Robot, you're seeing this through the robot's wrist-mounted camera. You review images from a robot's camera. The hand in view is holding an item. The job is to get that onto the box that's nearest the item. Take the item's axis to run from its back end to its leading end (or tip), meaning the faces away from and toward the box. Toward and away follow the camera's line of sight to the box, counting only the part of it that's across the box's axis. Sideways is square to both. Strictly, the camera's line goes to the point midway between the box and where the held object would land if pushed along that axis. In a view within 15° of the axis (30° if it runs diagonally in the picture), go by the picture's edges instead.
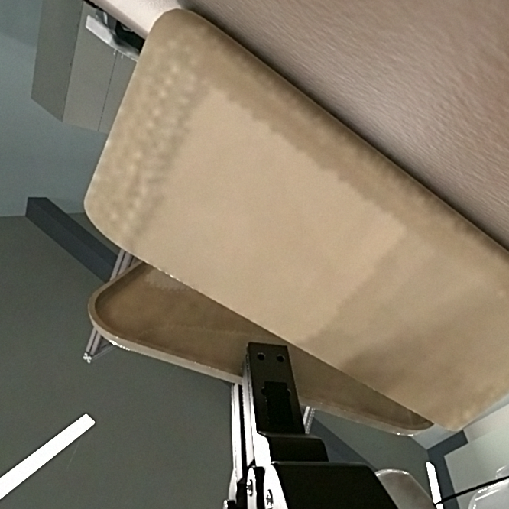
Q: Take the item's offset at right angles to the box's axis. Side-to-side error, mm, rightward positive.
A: 1 mm
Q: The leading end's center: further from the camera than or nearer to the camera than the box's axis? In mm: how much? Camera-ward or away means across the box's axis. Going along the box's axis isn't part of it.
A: further, 18 mm
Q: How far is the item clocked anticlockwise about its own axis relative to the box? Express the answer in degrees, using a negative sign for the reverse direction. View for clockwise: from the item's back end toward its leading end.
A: 3
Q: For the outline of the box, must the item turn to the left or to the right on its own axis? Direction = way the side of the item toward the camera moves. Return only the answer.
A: right
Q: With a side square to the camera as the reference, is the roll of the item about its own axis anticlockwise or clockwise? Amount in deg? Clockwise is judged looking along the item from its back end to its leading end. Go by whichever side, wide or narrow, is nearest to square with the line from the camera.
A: clockwise, 8°
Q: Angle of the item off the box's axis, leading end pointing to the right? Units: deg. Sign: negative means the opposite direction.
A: -15
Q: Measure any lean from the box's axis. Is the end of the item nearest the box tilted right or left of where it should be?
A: left
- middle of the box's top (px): (296, 283)
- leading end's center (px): (270, 318)
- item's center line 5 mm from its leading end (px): (267, 324)
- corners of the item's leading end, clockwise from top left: (56, 318), (160, 245), (386, 319), (462, 447)
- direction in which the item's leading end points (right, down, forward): [0.28, -0.82, -0.50]
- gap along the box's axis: 36 mm
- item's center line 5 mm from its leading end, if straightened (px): (266, 323)
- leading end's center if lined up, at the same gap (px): (260, 328)
